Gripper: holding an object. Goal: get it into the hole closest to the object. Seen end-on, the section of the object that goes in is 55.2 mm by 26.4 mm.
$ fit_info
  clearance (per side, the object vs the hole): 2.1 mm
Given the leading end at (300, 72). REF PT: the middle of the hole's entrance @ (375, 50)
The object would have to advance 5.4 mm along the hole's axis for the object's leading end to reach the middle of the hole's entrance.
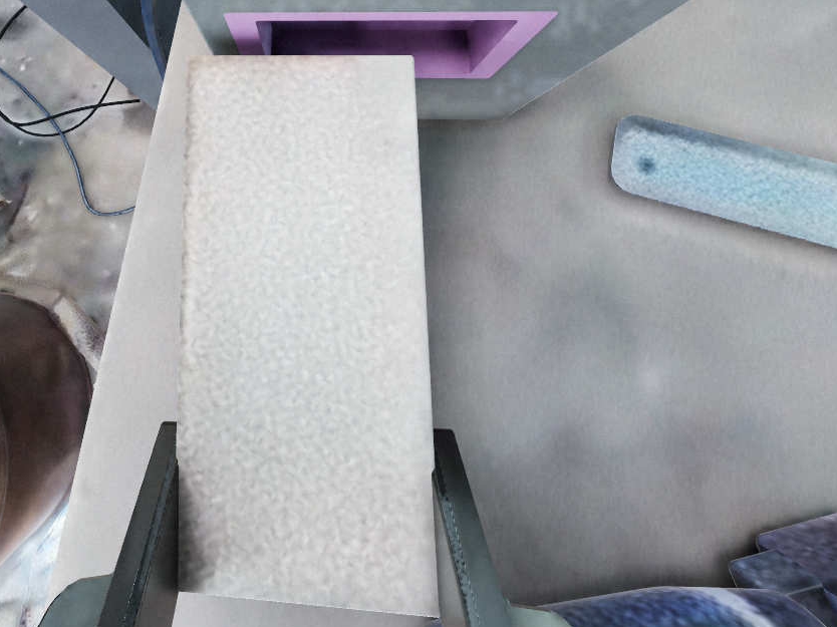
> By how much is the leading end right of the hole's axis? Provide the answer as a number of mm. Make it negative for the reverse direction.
-19.6

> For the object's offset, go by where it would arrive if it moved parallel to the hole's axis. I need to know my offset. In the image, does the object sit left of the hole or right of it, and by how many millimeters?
Left of it, 19.6 mm

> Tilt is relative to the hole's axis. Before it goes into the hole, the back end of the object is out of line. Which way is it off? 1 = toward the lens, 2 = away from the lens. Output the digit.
2

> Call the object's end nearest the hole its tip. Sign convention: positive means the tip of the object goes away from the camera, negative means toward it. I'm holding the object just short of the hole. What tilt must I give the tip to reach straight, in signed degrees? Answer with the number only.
4

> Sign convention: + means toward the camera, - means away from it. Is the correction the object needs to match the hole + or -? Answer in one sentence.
The correction is +.

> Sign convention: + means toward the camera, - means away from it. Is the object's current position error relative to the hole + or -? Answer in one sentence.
The error is -.
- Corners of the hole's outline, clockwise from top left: (255, 20), (520, 20), (469, 73), (269, 72)
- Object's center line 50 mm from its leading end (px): (296, 262)
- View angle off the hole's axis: 65°
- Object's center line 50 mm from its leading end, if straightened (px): (294, 264)
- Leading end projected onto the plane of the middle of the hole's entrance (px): (301, 53)
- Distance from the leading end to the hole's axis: 19.7 mm
